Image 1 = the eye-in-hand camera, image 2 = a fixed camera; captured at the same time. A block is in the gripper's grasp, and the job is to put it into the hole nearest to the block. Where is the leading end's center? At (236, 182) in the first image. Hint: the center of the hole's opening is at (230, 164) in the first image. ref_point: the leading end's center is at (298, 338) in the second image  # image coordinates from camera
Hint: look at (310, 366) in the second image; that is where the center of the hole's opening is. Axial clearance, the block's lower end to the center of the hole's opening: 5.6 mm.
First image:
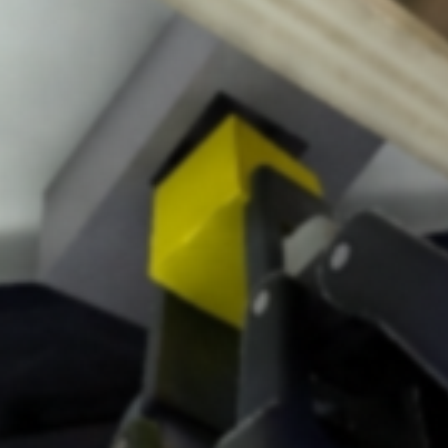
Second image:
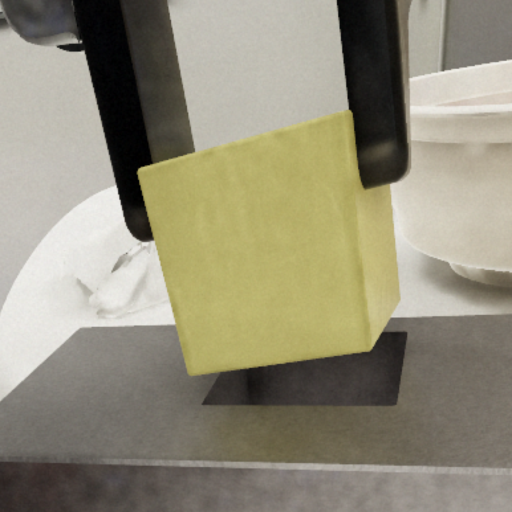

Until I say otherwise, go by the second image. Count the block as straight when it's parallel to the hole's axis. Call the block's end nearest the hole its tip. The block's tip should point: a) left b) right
a
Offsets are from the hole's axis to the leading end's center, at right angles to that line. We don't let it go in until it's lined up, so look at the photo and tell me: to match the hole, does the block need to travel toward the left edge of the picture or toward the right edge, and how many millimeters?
Toward the right edge, 2 mm
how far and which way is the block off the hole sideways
2 mm left
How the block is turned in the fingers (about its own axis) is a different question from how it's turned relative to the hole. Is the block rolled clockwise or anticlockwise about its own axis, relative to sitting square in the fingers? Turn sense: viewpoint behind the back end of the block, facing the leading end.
Clockwise
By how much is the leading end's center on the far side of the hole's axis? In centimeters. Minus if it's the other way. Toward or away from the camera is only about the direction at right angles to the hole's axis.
-0.1
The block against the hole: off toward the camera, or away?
toward the camera
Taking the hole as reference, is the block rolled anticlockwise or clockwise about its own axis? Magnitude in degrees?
Clockwise, 4 degrees
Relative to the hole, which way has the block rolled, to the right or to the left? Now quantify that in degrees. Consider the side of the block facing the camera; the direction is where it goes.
Left, 4 degrees
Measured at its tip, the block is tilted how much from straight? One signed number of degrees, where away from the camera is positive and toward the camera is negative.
-7°
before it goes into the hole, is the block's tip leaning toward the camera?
yes
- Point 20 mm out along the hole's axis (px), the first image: (248, 209)
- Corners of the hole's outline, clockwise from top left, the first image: (219, 89), (310, 144), (241, 232), (148, 183)
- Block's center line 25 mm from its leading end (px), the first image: (242, 252)
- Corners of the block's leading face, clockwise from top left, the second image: (187, 377), (244, 327), (401, 301), (372, 352)
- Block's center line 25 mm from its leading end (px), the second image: (271, 171)
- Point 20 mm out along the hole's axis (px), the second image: (306, 243)
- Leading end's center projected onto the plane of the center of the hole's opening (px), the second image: (300, 369)
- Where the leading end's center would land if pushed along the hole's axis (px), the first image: (232, 170)
